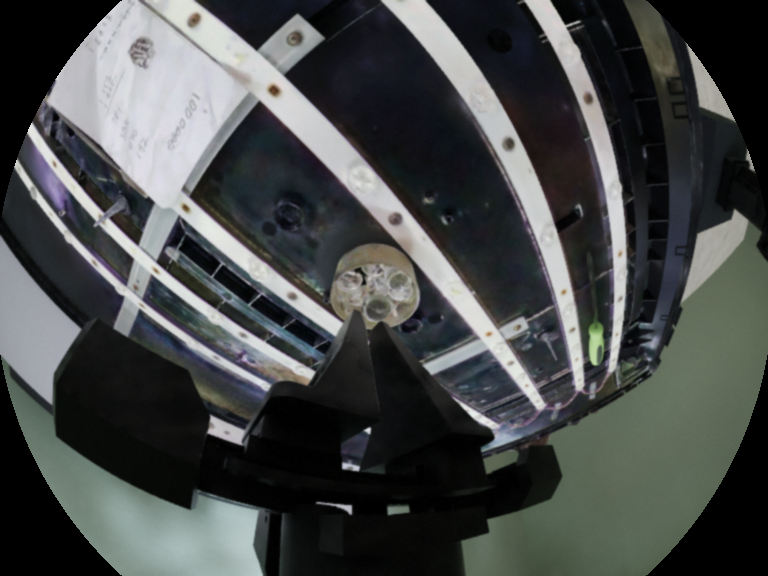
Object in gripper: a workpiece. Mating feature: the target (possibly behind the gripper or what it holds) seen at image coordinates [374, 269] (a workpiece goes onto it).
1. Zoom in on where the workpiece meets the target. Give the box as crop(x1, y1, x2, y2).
crop(330, 230, 440, 340)
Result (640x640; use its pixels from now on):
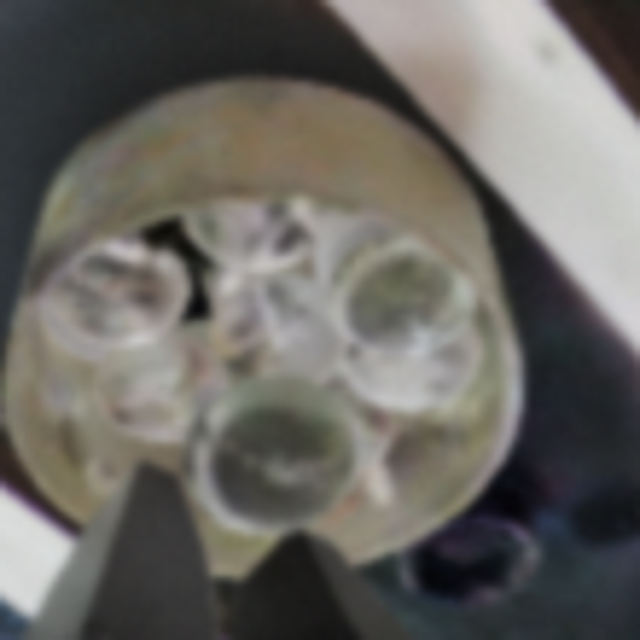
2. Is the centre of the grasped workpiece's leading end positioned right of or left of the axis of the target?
Right
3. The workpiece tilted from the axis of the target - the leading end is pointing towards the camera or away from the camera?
Away
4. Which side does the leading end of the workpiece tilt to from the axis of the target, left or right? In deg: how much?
Left, 8°
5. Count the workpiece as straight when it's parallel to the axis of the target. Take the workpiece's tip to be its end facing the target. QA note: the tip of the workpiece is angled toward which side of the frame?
Left
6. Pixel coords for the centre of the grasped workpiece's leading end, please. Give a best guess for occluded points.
(271,449)
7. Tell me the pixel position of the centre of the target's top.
(257,227)
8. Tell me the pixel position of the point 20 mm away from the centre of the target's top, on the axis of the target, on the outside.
(259,357)
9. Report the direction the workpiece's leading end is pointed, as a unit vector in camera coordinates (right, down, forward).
[-0.17, -0.48, 0.86]
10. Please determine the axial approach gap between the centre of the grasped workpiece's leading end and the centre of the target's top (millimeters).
32 mm
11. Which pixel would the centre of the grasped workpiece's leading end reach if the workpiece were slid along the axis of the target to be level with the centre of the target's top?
(266,227)
